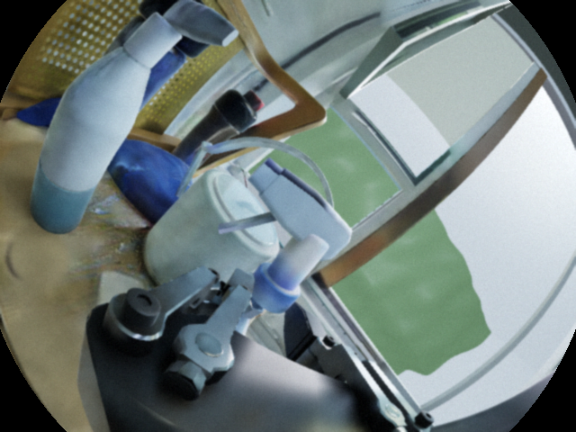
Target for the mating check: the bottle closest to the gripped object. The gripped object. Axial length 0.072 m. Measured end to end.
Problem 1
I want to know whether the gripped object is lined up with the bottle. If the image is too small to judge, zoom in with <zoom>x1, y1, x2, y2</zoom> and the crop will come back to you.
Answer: <zoom>220, 150, 430, 360</zoom>
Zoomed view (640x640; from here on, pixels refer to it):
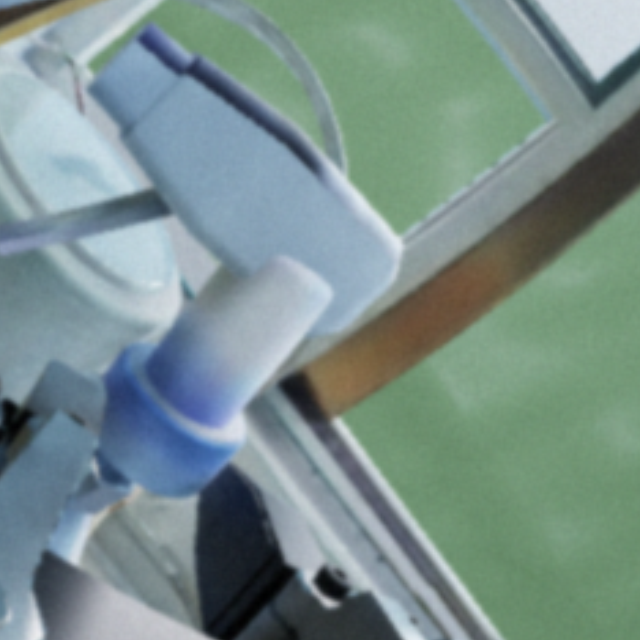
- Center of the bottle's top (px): (104, 443)
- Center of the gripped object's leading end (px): (145, 441)
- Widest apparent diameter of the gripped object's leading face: 148 px
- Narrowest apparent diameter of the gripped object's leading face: 72 px
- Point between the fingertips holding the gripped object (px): (151, 420)
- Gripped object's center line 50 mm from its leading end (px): (289, 265)
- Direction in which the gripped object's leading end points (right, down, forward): [-0.59, 0.79, 0.16]
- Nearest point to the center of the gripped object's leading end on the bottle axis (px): (142, 418)
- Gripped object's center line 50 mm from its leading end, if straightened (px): (337, 315)
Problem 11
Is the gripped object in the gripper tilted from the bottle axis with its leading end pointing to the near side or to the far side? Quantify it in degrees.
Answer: Far side, 2 deg
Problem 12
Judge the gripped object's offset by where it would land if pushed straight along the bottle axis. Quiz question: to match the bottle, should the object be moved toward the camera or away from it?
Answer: Away from it
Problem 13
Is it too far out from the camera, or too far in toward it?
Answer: Too far in toward the camera, 5 mm.
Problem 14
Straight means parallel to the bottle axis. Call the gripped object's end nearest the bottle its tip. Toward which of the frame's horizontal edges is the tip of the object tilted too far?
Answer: Toward the bottom edge
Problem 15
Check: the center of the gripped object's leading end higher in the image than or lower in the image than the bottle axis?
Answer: Lower
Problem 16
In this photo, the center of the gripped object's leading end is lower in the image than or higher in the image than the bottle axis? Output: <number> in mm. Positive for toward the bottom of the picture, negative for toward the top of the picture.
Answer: 5
